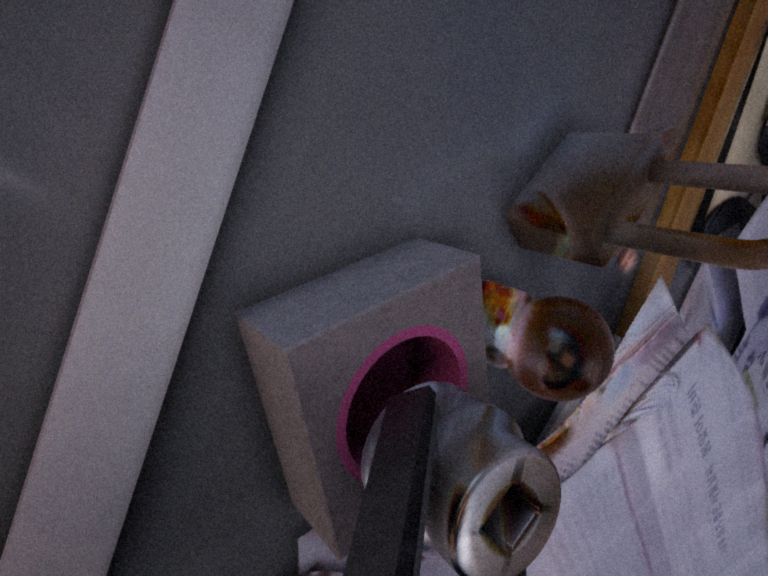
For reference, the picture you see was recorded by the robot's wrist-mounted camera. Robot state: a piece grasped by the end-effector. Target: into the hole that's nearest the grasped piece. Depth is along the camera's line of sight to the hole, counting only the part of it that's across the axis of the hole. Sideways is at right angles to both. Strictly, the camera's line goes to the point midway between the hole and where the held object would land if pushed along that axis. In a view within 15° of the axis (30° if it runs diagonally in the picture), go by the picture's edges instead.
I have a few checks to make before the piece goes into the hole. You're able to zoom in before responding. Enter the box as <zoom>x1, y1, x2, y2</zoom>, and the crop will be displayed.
<zoom>270, 230, 610, 570</zoom>
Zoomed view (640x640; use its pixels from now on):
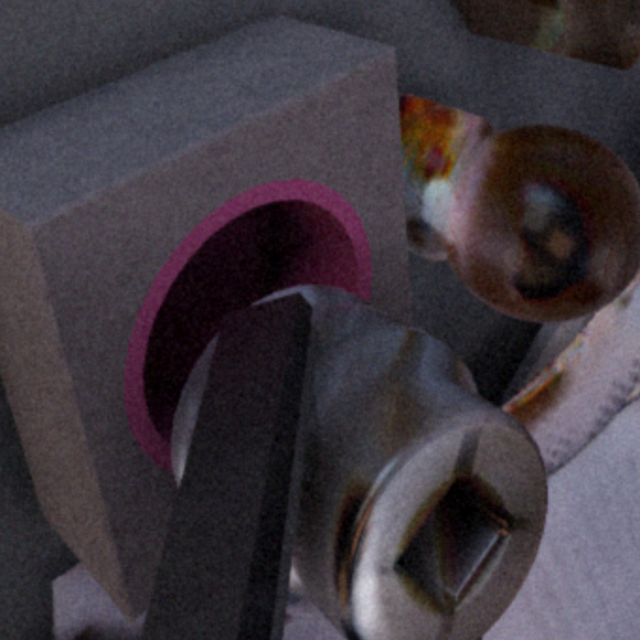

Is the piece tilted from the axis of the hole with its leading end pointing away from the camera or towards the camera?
Away

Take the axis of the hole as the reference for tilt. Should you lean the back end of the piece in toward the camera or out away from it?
away

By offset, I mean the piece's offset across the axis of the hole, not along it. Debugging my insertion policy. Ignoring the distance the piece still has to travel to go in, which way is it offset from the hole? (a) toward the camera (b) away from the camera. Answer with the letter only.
b

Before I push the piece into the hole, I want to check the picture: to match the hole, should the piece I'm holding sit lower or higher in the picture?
higher

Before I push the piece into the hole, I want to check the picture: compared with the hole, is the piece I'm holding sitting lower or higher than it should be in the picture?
lower
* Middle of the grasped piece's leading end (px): (288, 411)
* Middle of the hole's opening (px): (260, 331)
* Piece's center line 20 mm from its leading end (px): (365, 473)
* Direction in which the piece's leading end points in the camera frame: [-0.48, -0.16, 0.86]
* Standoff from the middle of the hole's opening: 5 mm
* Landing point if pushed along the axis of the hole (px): (266, 394)
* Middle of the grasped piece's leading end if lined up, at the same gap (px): (282, 347)
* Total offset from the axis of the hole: 13 mm
